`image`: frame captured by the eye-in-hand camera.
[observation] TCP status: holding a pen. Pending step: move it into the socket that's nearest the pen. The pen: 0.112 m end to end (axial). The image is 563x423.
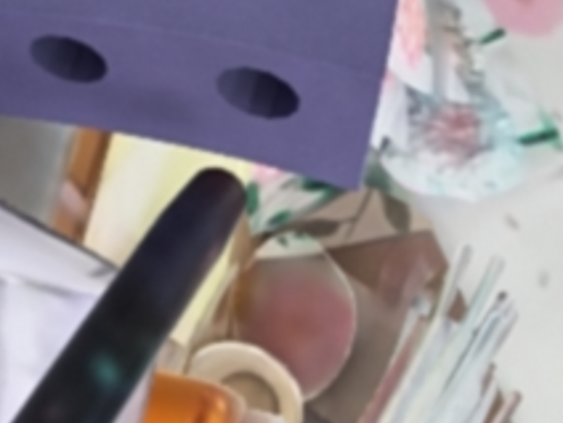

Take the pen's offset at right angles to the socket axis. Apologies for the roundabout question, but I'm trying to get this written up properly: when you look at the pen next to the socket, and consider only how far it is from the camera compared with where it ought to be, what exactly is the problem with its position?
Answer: It's too far from the camera
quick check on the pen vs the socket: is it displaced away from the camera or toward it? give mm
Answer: away from the camera, 3.6 mm
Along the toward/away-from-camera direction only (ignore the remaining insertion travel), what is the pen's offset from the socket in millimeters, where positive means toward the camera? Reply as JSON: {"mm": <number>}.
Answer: {"mm": -3.6}
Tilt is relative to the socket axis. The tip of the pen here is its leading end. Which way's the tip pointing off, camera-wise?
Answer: Away from the camera.
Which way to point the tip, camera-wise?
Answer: Toward the camera.
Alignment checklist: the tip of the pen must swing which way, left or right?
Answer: left
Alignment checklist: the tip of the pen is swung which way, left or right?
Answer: right
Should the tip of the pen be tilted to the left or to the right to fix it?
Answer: The tip should be tilted to the left.
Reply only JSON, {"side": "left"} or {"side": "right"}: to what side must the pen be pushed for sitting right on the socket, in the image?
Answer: {"side": "right"}
